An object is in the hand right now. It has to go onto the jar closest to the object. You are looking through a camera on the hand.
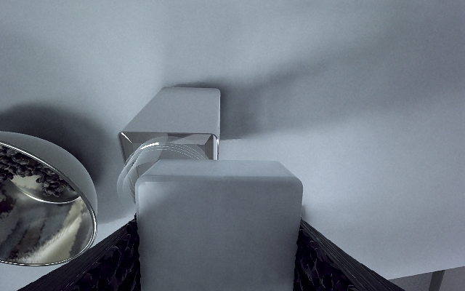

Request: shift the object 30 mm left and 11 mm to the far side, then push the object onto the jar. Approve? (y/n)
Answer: No. Tilt the object's back end 3.2 degrees right and 18.7 degrees to the far side, pivoting on its leading end. Then make that move, and guide it straight on.

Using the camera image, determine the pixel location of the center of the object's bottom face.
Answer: [219, 220]

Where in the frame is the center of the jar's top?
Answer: [164, 194]

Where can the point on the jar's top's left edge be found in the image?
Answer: [116, 187]

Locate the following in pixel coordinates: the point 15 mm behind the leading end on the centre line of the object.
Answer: [219, 239]

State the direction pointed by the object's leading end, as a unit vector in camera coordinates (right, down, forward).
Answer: [-0.05, -0.18, 0.98]

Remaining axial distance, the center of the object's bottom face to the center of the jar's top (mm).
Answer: 22 mm

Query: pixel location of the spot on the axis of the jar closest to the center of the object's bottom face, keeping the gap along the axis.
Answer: [153, 226]

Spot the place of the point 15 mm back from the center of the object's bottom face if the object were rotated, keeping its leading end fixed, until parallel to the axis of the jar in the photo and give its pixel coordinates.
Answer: [219, 248]

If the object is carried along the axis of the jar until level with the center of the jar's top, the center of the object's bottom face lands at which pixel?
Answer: [220, 189]

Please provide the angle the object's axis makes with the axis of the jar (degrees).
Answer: 19.0
